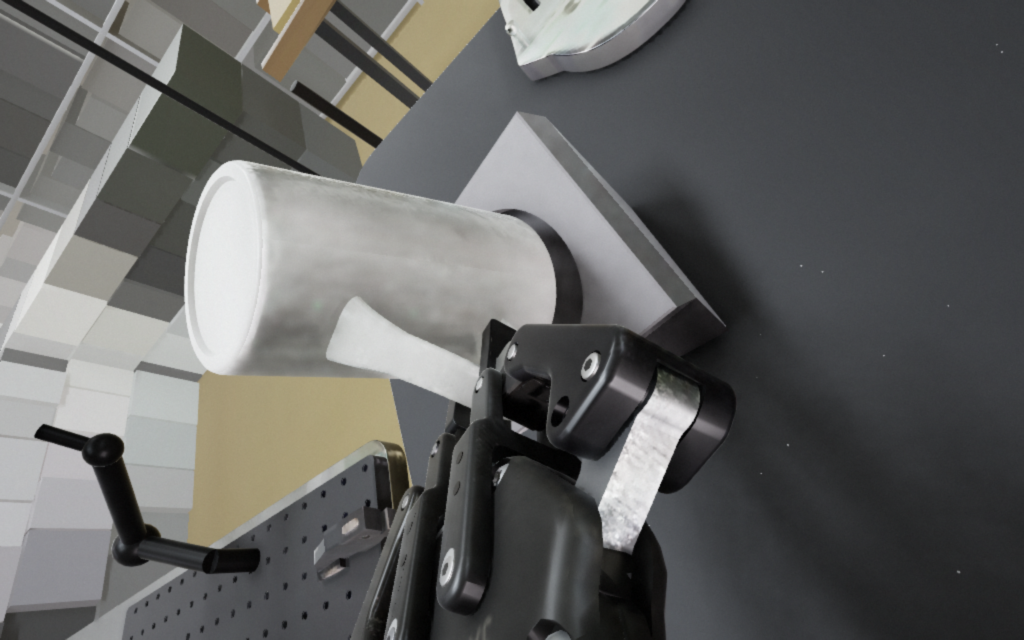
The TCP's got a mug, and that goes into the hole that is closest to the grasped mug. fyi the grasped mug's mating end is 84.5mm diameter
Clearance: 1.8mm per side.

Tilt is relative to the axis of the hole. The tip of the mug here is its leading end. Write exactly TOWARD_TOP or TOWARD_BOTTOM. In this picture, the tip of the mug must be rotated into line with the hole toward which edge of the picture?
TOWARD_TOP

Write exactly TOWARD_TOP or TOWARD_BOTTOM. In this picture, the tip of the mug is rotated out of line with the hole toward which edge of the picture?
TOWARD_BOTTOM
